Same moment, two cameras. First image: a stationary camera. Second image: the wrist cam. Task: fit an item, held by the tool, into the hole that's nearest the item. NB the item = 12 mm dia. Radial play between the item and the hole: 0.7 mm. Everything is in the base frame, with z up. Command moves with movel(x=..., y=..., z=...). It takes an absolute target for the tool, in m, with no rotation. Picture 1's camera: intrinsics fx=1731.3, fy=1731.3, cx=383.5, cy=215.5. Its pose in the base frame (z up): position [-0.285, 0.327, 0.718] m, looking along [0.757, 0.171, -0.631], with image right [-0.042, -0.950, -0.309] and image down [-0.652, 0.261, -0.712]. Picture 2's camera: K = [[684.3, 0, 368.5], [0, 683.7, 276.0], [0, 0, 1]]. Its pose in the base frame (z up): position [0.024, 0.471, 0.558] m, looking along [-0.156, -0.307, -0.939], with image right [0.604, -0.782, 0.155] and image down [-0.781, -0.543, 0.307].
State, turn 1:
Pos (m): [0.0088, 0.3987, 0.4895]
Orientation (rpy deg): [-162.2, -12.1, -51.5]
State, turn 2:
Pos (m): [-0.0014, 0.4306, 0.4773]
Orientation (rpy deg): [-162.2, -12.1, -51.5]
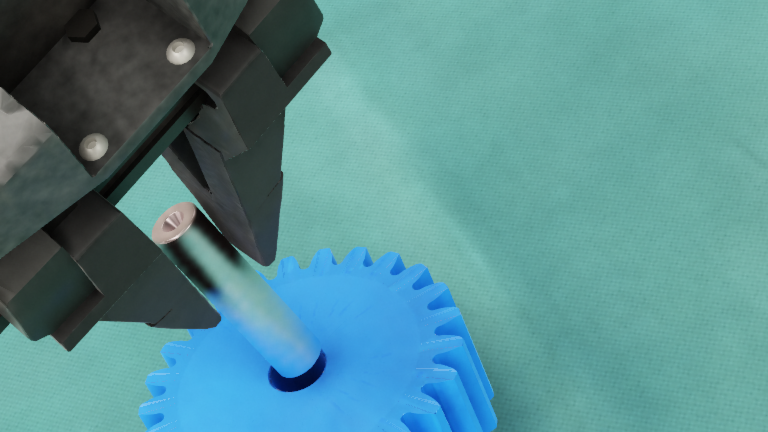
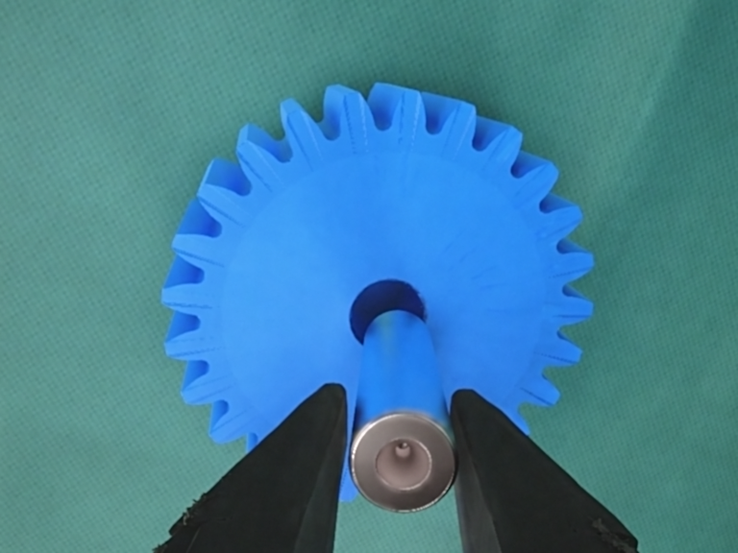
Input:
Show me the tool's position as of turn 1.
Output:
[0.0088, 0.3987, 0.4895]

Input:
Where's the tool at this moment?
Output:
[-0.0014, 0.4306, 0.4773]

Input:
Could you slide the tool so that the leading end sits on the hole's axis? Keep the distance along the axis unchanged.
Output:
movel(x=0.0006, y=0.4331, z=0.4773)
